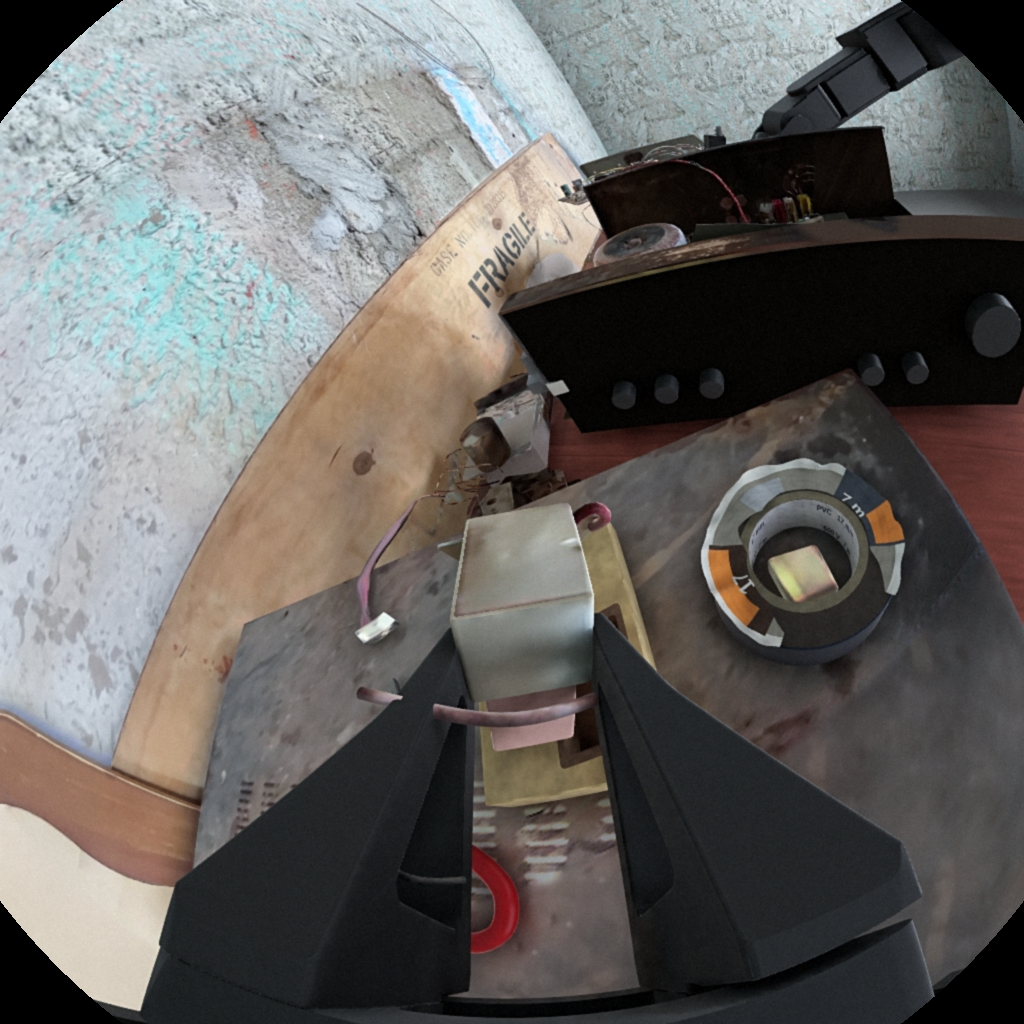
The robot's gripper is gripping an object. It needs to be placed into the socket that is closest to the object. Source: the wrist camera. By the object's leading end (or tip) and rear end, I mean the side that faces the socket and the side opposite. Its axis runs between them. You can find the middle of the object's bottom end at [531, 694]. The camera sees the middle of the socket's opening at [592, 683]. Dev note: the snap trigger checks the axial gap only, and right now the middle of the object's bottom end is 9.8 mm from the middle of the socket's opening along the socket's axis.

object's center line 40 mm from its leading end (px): [516, 585]
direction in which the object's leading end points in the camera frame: [0.12, 0.88, 0.47]
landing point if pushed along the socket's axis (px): [546, 702]
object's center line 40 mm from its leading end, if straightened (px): [446, 647]
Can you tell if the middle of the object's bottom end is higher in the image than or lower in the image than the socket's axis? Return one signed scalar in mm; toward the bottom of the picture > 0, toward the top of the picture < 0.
3.0
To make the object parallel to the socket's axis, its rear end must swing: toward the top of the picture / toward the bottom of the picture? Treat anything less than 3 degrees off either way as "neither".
down
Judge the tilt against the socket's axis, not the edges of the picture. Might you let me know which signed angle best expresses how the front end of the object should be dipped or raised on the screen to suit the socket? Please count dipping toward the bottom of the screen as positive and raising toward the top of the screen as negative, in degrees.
-21°
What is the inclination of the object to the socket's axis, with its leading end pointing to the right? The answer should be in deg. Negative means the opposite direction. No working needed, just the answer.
-21
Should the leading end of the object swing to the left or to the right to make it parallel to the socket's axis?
right
